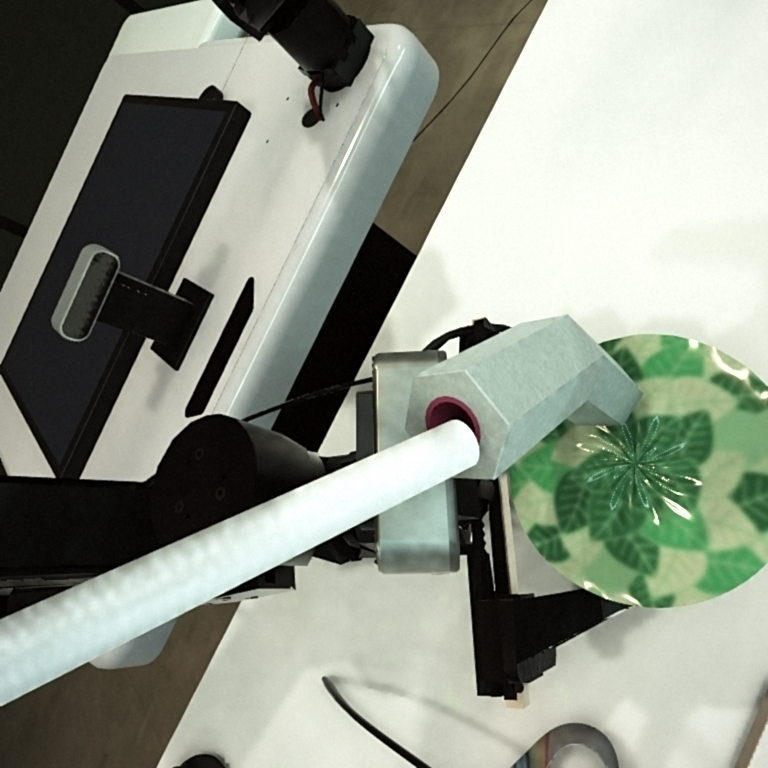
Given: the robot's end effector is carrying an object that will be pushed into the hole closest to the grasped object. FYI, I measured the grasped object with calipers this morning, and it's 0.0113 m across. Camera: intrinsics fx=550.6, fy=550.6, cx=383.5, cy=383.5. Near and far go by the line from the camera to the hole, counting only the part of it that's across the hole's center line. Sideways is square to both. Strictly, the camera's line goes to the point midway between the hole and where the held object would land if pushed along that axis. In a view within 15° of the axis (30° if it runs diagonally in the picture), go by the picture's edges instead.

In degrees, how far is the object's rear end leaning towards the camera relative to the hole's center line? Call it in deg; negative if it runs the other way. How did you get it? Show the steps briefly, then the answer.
If it were straight, the object would be seen about 42° from end-on
It's seen about 55° from end-on
Its rear end leans 55 - 42 = 13° further from the camera, so its leading end points nearer to the camera
Answer: -13
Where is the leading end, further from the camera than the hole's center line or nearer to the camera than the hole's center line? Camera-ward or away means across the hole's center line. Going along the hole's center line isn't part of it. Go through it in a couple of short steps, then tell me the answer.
Leading end at (461, 443), hole at (451, 427)
Gap along the axis ≈ 3.9 mm
Pushed straight in, it lands at (470, 436)
Its miss has a component of 10.0 px nearer to the camera
Scale that way ≈ 3.2 px/mm
Offset = 10.0 / 3.2 = 3.1 mm
Answer: Nearer
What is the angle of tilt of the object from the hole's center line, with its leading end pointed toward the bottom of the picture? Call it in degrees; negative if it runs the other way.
8
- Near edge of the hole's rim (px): (469, 415)
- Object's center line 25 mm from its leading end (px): (371, 486)
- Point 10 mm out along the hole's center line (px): (427, 443)
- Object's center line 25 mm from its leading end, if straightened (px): (392, 492)
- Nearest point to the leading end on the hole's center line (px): (442, 433)
